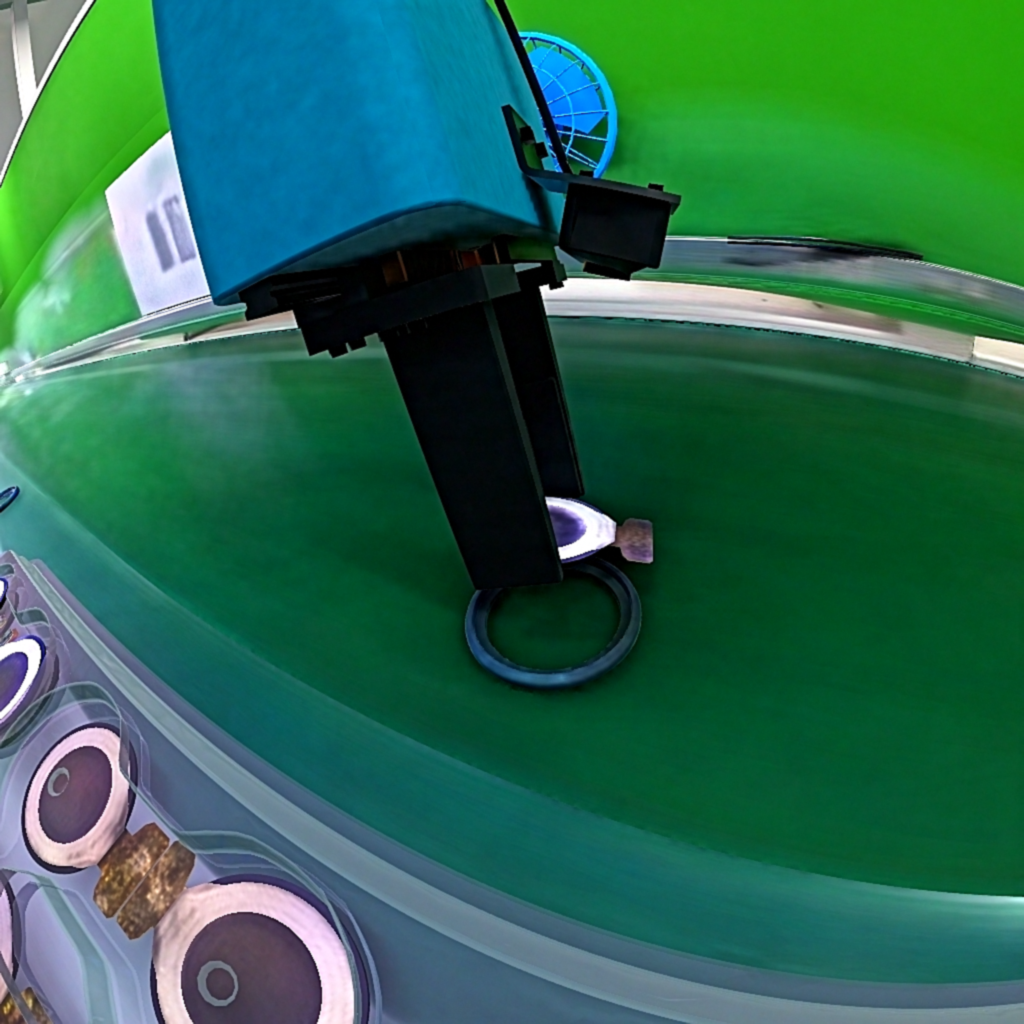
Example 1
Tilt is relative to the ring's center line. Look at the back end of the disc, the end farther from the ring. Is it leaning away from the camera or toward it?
Away
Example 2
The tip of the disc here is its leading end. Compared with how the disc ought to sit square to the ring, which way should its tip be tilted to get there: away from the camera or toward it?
Away from the camera
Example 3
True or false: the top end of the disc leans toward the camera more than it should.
False
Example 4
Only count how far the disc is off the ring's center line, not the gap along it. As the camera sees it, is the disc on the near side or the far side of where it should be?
the far side
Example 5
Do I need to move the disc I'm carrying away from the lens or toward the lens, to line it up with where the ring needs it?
I need to move it toward the lens.
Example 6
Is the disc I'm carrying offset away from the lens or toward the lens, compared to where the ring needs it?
It's offset away from the lens.
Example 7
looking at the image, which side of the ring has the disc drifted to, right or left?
right
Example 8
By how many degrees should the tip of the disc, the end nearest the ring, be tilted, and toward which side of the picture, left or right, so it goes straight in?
8° to the right
